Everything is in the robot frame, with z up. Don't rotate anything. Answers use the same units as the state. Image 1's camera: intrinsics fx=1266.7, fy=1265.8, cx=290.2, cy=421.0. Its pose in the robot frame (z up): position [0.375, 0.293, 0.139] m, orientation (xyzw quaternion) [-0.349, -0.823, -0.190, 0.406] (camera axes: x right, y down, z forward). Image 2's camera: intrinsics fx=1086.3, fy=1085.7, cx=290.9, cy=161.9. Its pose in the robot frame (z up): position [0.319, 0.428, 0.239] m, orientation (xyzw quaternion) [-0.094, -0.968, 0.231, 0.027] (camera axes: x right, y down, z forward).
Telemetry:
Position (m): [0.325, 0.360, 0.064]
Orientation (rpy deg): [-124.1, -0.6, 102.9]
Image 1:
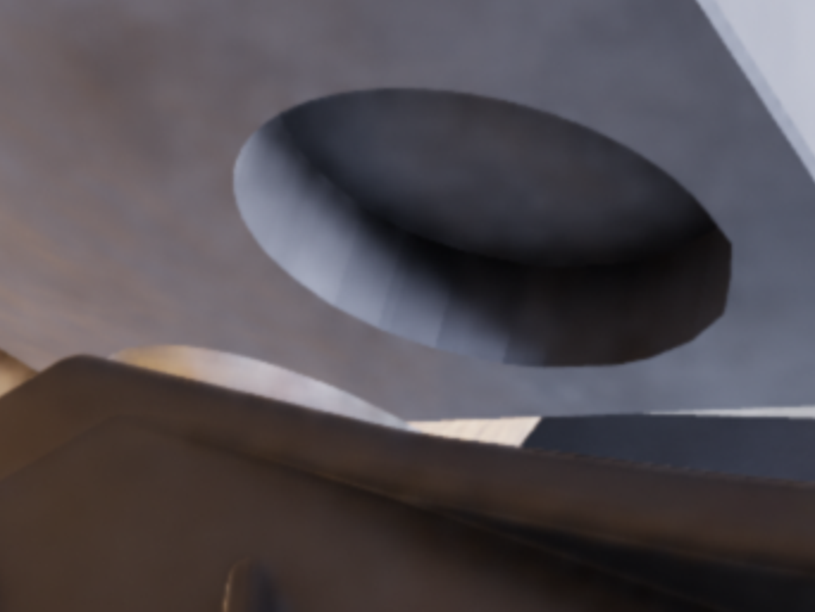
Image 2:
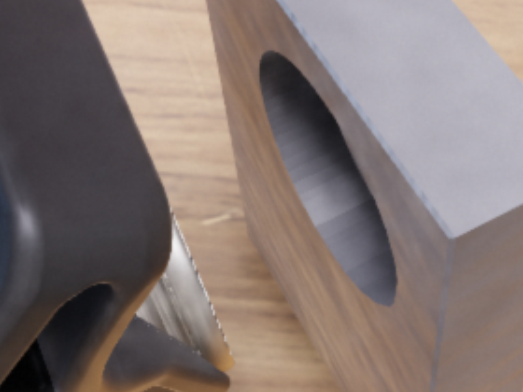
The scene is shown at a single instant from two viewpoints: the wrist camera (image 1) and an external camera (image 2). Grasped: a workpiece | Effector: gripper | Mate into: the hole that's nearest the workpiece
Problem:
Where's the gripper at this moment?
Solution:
[0.325, 0.360, 0.064]
